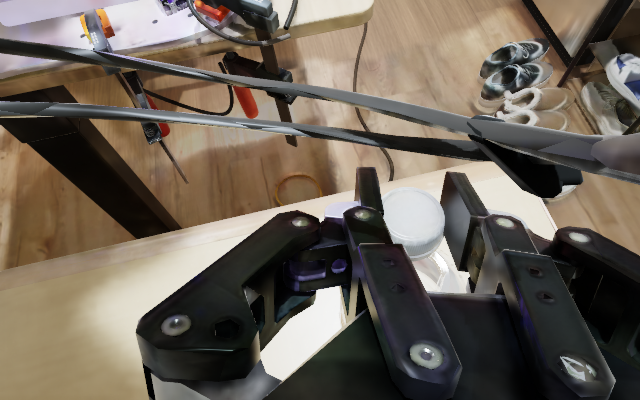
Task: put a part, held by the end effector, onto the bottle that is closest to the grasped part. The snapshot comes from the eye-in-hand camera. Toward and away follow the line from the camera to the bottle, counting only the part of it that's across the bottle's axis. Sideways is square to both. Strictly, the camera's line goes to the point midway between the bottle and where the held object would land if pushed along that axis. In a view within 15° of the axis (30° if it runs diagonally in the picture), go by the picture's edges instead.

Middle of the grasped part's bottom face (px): (404, 228)
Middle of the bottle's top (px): (415, 269)
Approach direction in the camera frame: [0.07, 0.46, 0.89]
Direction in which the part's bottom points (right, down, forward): [-0.01, 0.56, 0.83]
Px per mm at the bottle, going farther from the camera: 2.3
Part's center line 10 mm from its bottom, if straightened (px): (407, 218)
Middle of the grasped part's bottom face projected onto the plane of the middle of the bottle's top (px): (401, 241)
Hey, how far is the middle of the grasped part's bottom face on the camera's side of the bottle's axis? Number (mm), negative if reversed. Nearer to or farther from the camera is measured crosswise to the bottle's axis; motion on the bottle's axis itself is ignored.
-9.9
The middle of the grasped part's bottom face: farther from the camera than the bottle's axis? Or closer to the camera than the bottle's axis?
Farther
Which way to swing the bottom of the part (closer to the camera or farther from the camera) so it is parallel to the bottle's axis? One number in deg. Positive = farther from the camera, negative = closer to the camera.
7.6
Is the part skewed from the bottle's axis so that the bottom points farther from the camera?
No
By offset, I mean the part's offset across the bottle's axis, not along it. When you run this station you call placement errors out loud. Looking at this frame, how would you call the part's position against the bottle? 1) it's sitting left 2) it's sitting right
1
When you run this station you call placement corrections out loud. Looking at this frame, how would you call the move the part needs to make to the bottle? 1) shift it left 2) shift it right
2
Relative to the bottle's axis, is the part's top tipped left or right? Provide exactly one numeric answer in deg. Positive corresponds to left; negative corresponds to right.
-1.3
